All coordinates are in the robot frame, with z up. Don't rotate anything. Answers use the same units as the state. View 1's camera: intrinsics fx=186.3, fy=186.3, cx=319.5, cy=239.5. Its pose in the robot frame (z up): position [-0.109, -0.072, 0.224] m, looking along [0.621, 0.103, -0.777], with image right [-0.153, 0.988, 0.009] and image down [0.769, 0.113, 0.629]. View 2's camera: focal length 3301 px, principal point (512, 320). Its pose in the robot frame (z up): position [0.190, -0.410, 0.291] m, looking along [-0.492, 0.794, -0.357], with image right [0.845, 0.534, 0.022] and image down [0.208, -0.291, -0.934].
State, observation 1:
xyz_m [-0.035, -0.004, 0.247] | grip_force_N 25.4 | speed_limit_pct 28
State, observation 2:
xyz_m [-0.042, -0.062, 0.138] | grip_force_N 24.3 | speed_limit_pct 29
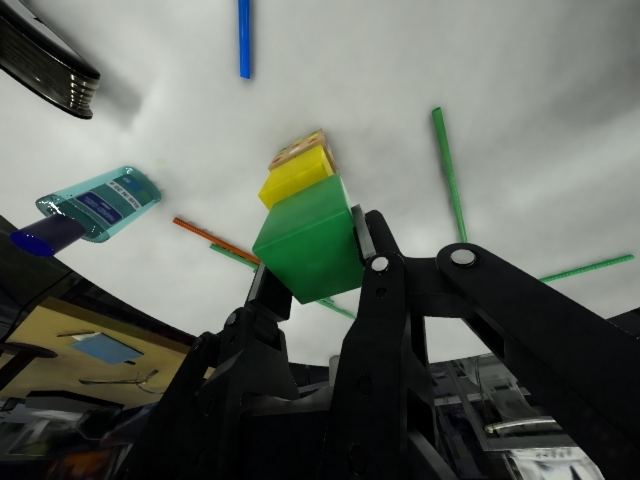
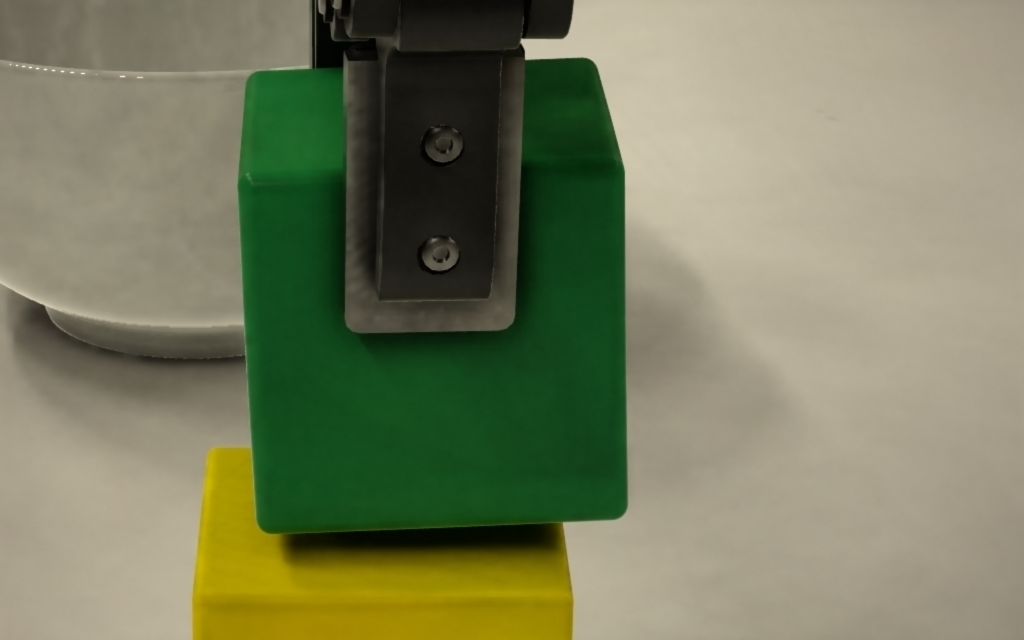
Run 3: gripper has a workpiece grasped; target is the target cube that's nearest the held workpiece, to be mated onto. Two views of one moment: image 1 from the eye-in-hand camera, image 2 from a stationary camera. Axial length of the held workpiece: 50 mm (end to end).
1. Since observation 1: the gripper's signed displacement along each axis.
[-0.007, -0.058, -0.109]
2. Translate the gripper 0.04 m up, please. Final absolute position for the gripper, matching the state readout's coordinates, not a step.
[-0.042, -0.062, 0.178]
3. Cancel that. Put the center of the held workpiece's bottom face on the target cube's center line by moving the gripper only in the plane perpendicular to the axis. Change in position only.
[-0.002, -0.011, 0.000]
